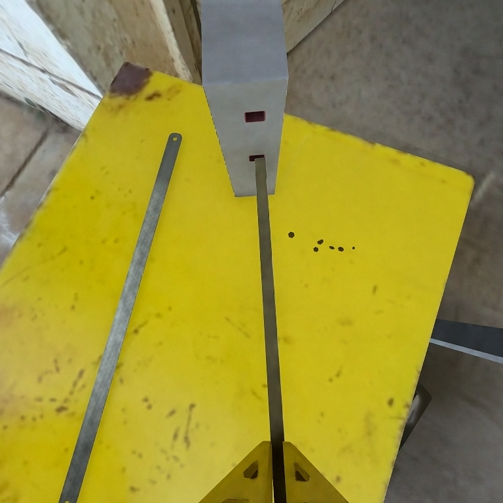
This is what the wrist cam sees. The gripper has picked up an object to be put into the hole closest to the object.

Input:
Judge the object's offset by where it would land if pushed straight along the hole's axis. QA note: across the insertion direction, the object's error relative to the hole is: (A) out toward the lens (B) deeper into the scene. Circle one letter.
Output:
A
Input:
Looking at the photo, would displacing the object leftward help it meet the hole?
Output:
Yes
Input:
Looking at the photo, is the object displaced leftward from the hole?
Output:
No
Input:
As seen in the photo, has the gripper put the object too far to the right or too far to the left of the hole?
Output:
It has put it too far to the right.
